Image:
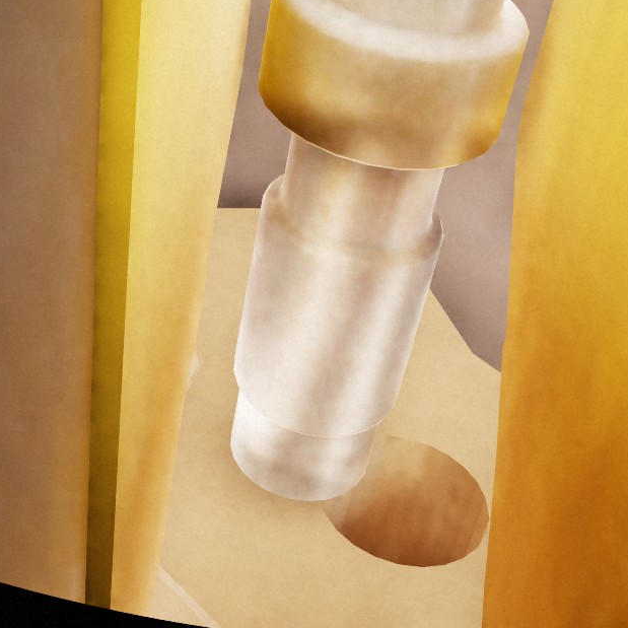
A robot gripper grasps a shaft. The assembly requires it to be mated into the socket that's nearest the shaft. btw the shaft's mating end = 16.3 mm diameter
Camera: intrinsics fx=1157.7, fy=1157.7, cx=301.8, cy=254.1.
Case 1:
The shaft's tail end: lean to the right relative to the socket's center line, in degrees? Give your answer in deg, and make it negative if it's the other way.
+1
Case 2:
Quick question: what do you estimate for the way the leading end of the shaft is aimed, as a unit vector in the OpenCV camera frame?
[-0.17, 0.80, 0.57]
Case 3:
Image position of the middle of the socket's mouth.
(403, 497)
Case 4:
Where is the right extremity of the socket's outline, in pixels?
(490, 522)
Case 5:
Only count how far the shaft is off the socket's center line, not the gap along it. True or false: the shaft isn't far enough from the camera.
True
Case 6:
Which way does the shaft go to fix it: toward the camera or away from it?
Away from the camera, 6.6 mm.
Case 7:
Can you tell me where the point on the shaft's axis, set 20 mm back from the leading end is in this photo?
(335, 298)
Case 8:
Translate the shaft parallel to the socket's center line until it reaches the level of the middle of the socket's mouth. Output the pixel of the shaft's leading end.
(285, 509)
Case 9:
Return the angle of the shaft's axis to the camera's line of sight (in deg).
45 deg
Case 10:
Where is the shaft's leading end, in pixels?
(298, 452)
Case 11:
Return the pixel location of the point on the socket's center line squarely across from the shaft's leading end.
(420, 442)
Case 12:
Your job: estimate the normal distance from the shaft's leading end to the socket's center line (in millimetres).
13.5 mm
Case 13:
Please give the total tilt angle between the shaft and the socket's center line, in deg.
2 deg
